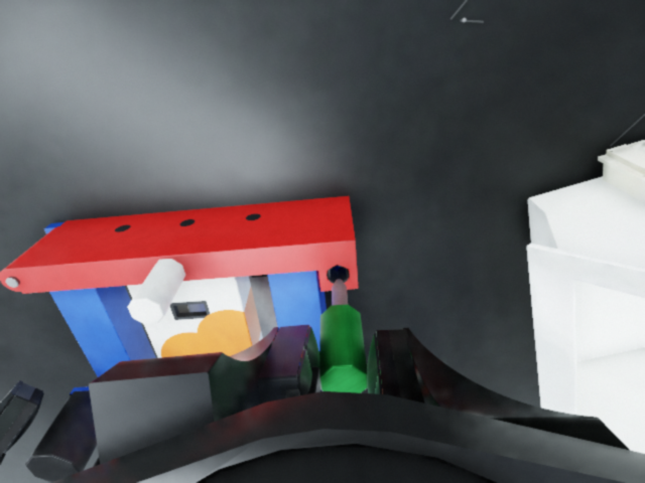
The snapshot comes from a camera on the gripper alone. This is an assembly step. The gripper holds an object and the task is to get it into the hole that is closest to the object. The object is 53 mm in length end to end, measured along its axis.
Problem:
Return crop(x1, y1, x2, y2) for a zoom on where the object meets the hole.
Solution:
crop(280, 250, 390, 360)
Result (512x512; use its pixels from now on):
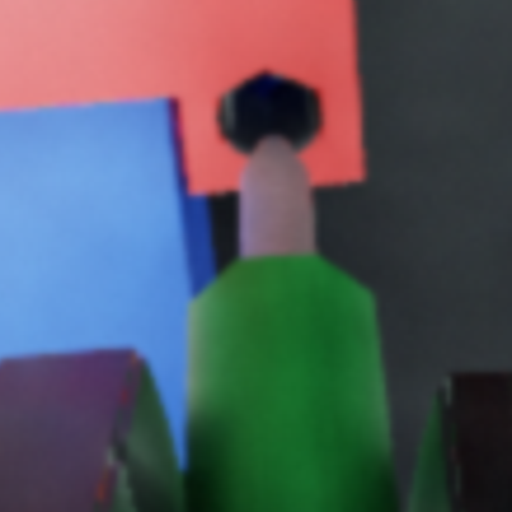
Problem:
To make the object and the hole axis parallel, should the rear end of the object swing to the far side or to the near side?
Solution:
far side
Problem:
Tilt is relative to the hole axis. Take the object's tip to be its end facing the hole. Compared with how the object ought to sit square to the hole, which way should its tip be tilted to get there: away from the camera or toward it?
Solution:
Toward it
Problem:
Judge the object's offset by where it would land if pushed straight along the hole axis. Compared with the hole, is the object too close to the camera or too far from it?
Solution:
Too far
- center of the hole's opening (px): [269, 119]
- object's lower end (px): [273, 147]
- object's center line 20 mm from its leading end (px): [280, 289]
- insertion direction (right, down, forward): [0.00, -0.51, 0.86]
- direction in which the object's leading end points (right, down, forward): [0.01, -0.47, 0.88]
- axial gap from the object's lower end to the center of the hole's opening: 2.0 mm
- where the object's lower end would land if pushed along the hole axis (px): [272, 134]
